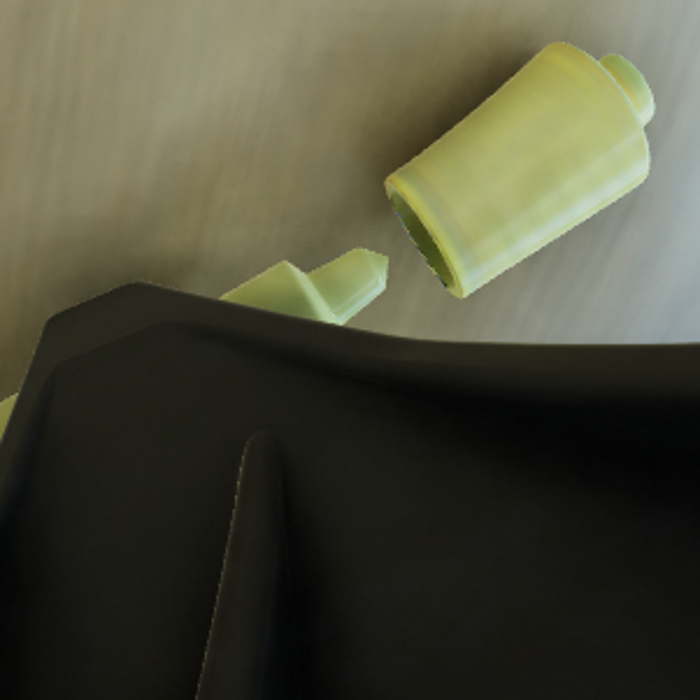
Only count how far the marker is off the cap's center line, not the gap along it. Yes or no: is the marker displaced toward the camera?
Yes
